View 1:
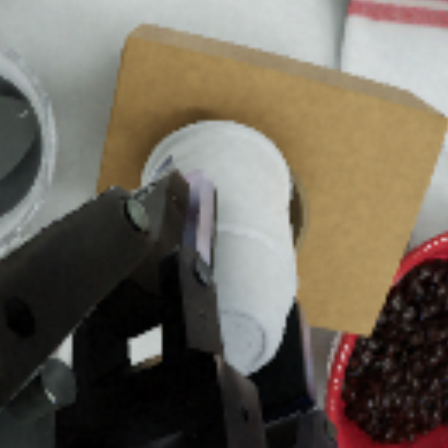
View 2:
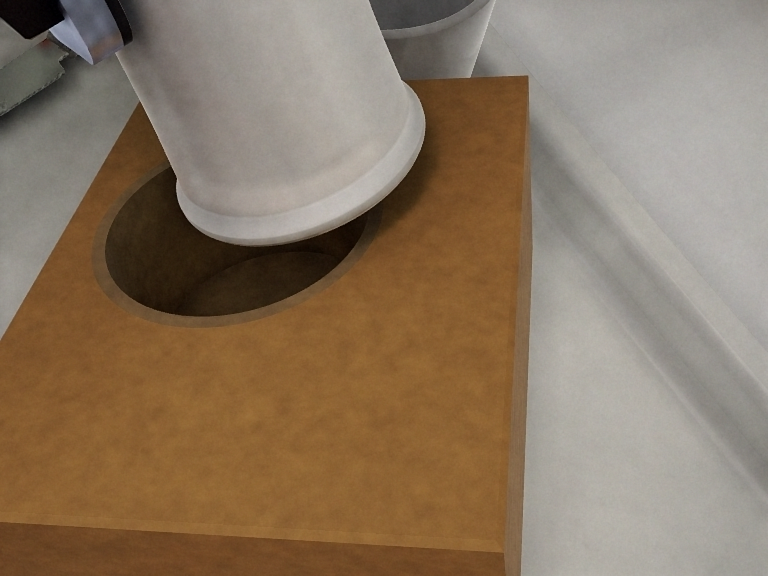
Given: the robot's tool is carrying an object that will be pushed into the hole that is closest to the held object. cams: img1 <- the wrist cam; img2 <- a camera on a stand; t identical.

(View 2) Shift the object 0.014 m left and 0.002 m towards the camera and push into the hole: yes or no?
No. Swing the object's rear end 8° right, pivoting on its leading end. Then make that move, and push it straight in.
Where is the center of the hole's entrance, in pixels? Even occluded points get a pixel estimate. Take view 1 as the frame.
(229,219)
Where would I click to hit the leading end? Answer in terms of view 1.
(216,188)
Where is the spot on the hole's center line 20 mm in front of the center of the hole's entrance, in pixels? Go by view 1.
(231,244)
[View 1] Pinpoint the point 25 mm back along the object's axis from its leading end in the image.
(218,230)
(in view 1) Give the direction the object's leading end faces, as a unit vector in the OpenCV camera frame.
[0.01, -0.51, 0.86]
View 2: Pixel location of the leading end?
(301,156)
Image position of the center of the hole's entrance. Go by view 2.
(237,218)
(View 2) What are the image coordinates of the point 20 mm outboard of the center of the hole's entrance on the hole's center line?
(207,128)
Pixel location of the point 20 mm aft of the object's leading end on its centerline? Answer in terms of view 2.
(260,63)
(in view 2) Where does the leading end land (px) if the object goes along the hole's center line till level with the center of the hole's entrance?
(310,191)
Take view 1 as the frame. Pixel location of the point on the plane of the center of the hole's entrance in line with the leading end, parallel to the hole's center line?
(215,179)
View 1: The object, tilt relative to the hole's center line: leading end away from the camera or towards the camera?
Towards
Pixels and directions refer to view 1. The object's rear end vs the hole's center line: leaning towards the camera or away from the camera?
Away
